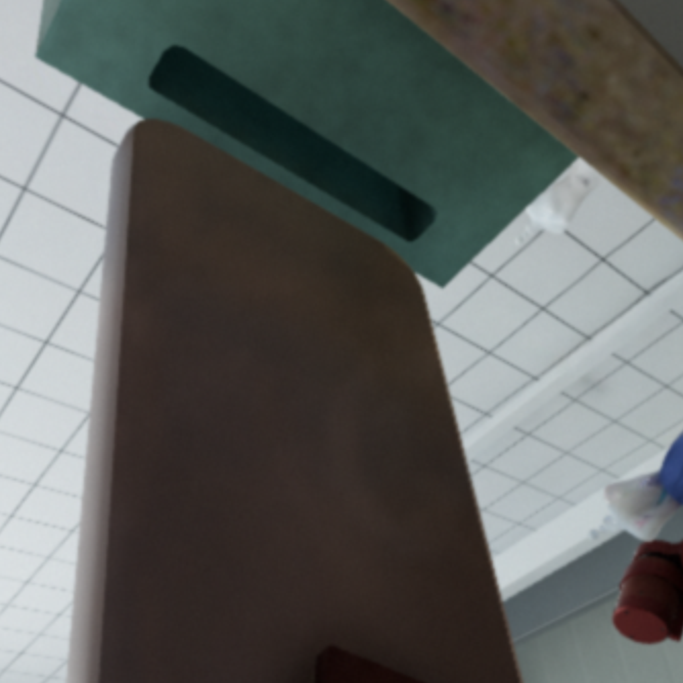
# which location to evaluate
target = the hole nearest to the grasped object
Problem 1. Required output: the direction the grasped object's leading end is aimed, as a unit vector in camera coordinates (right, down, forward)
[-0.15, -0.81, 0.57]
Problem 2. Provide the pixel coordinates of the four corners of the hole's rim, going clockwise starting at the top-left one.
(171,38), (442,213), (412,244), (144,85)
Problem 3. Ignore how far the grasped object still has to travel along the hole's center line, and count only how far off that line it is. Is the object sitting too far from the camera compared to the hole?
Yes
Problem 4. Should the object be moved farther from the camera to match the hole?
No
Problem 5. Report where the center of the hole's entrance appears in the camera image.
(308,155)
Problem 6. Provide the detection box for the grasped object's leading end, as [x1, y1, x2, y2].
[142, 112, 397, 276]
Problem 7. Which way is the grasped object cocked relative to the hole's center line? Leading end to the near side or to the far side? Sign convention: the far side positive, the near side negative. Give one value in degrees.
4
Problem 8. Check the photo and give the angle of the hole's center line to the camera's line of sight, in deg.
35
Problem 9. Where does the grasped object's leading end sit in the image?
(279,203)
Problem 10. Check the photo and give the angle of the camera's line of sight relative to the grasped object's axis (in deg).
34
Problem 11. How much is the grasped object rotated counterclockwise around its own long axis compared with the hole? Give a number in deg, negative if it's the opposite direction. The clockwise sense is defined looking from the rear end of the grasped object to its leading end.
1
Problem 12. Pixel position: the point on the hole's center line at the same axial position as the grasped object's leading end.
(313,191)
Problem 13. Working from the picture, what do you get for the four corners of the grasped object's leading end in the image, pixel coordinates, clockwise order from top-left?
(164,112), (397,247), (372,276), (142,152)
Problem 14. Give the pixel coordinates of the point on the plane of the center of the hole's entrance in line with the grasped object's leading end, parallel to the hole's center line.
(275,167)
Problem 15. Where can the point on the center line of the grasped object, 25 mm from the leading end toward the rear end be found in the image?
(286,268)
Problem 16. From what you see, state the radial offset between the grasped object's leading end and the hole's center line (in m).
0.0089
